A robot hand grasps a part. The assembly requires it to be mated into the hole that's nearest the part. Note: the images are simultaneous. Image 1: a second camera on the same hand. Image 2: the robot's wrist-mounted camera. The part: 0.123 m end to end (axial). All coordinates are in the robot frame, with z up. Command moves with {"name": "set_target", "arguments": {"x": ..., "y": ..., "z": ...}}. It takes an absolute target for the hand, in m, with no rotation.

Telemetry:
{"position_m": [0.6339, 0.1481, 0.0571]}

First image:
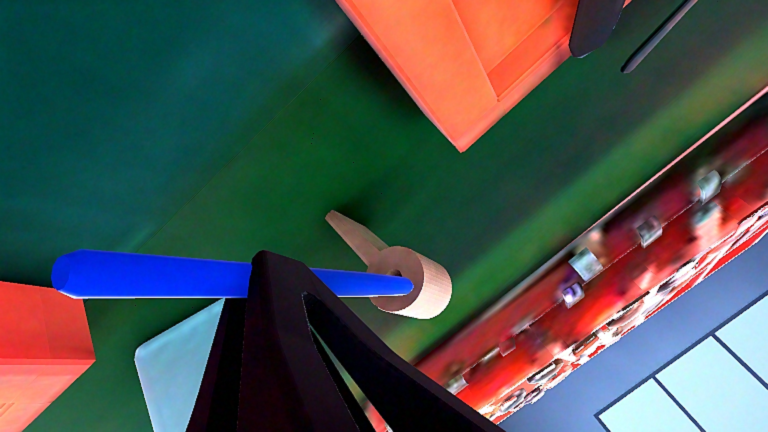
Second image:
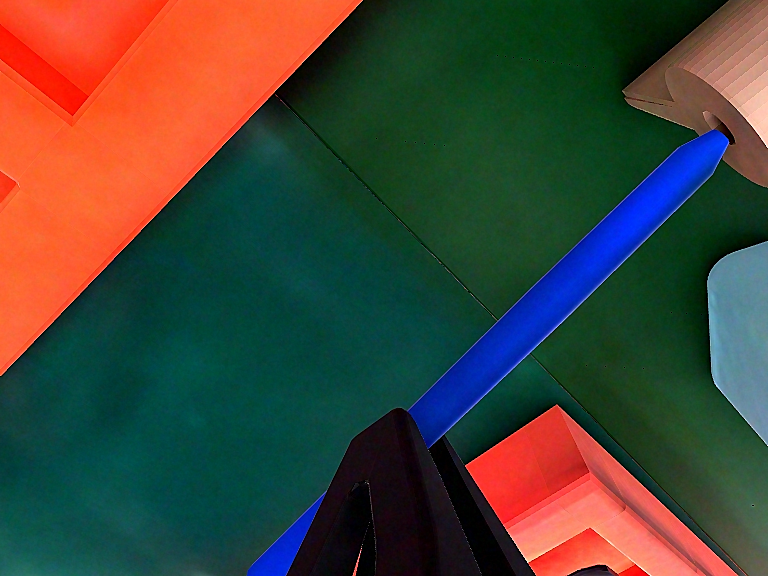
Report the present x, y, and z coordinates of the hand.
[0.6339, 0.1481, 0.0571]
